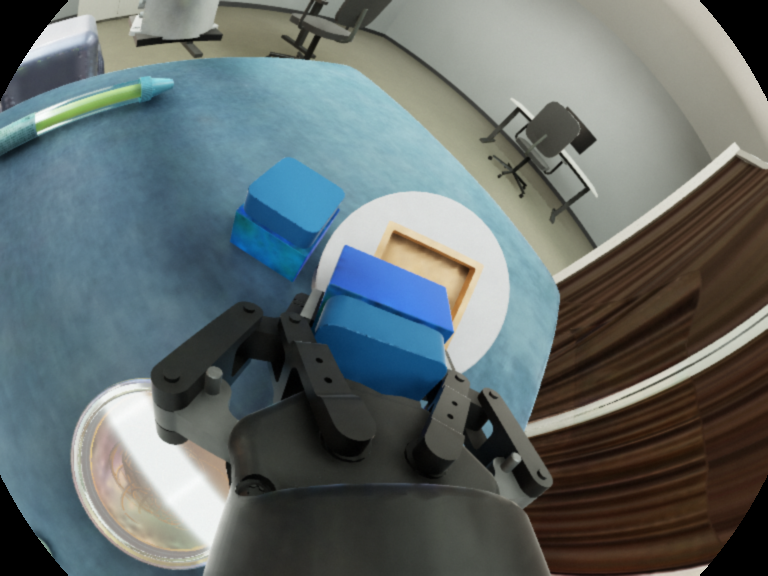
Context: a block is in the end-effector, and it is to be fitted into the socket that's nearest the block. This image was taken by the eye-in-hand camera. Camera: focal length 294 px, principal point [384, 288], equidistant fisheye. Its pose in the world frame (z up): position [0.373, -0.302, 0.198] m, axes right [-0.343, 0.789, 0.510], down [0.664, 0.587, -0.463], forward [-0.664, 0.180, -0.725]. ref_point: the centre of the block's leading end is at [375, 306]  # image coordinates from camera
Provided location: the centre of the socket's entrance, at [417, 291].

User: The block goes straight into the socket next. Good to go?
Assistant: No. Swing the block's back end 6° right and 31° up in the image, pivoting on its leading end. Shift the block 28.6 mm right and 7.1 mm up in the image. Then guide it straight in.
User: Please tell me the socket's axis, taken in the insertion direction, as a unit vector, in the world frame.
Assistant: [-0.69, 0.11, -0.72]
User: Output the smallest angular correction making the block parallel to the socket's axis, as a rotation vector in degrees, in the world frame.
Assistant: [8, -28, -12]
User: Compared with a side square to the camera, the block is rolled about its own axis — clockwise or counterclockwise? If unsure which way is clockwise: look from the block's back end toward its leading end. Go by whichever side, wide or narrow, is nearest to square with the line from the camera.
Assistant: Clockwise
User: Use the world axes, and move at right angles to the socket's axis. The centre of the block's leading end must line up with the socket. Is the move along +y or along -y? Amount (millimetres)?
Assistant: +y, 18.4 mm
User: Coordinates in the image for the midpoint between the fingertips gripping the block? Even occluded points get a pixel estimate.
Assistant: [370, 328]
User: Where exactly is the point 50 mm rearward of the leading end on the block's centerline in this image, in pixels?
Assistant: [366, 371]
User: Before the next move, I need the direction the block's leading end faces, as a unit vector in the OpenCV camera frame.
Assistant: [0.06, -0.57, 0.82]
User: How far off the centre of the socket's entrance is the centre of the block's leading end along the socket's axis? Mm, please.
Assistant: Can't tell exactly when looking along the axis: probably 9 to 30 mm. A side view would help.
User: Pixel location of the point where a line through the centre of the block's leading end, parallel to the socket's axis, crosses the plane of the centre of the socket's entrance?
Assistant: [374, 302]
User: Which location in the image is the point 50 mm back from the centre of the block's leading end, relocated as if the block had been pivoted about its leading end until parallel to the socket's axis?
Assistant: [376, 321]
